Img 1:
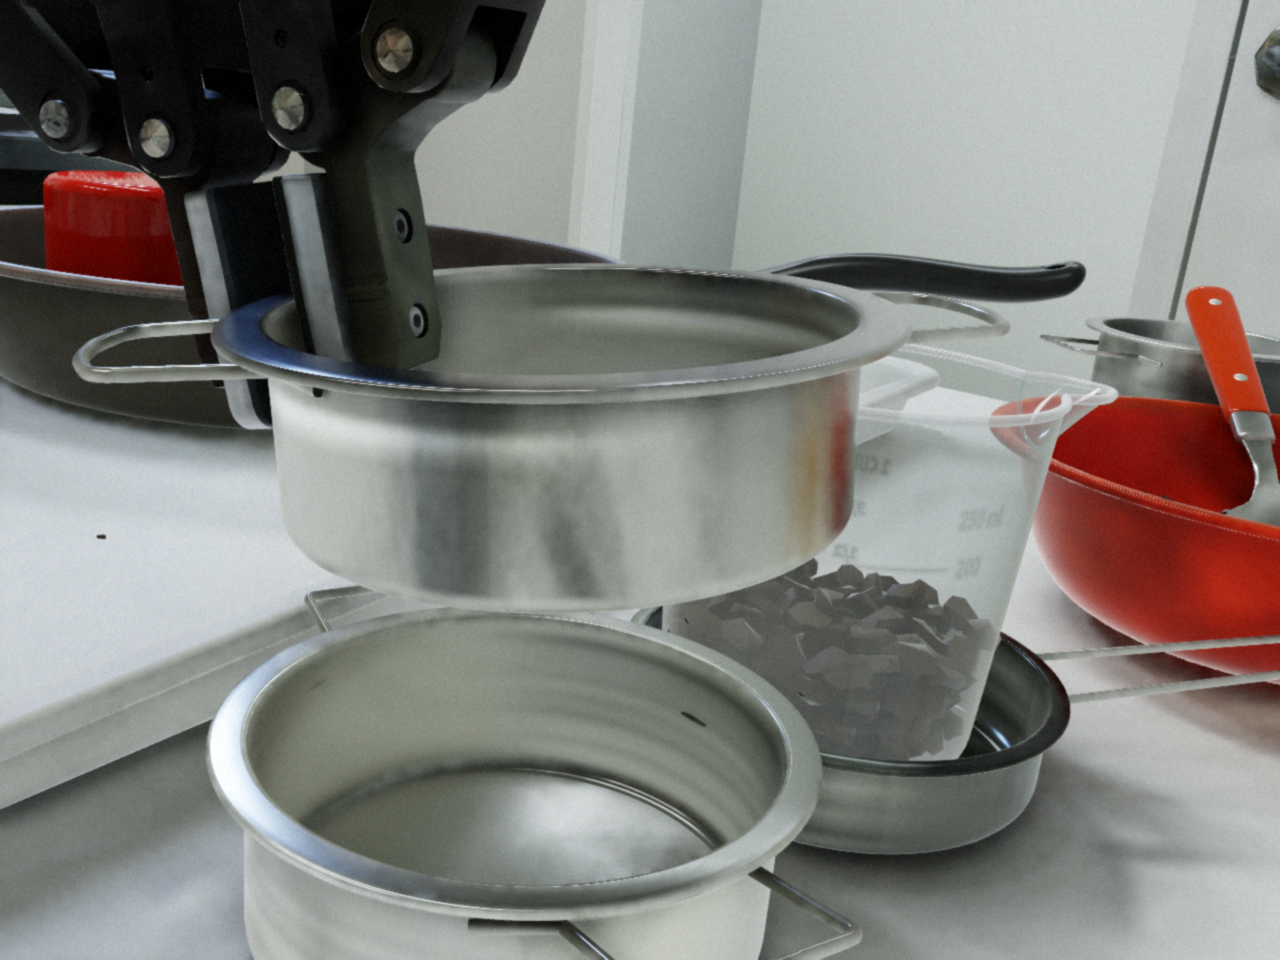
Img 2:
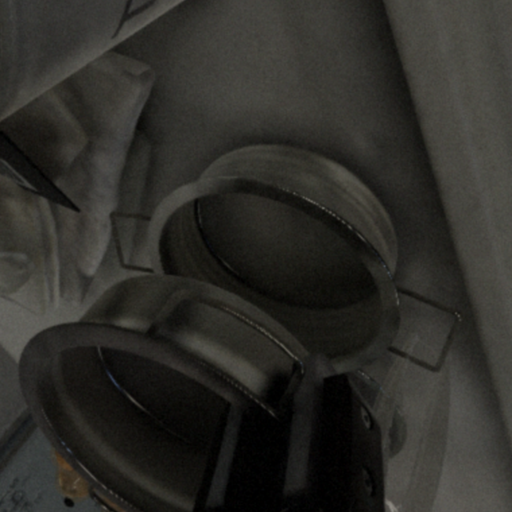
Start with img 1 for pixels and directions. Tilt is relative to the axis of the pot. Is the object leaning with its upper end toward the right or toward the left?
Its upper end is leaning toward the left.
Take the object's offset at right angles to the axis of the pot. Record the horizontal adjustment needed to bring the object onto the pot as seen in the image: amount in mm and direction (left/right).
4.8 mm left
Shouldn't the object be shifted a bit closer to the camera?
No
